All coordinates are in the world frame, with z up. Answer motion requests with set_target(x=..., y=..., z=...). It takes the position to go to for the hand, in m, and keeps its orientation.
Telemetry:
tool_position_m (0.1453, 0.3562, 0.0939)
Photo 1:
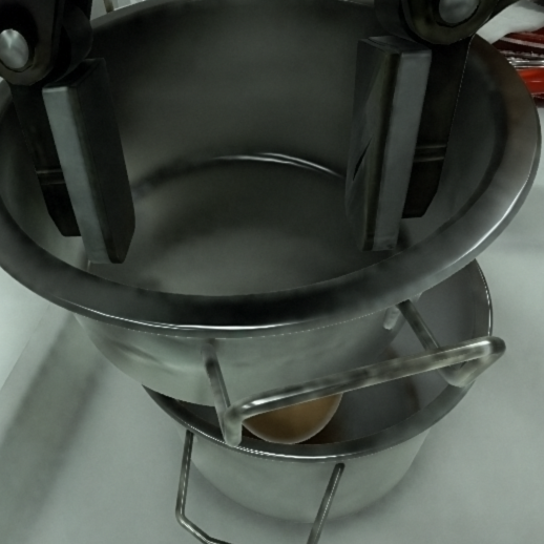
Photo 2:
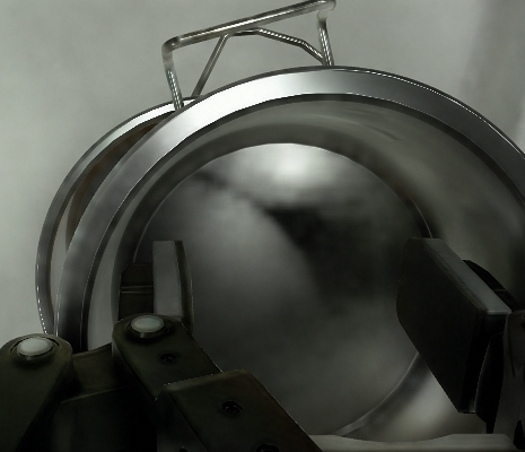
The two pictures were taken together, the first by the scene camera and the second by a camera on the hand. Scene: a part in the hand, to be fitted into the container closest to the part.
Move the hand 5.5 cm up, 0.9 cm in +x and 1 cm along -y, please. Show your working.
Now at (0.1453, 0.3562, 0.0939)
Move by (0.0090, -0.0100, 0.0550)
x: 0.1453 + 0.0090 = 0.1543
y: 0.3562 - 0.0100 = 0.3462
z: 0.0939 + 0.0550 = 0.1489
Final answer: set_target(x=0.1543, y=0.3462, z=0.1489)
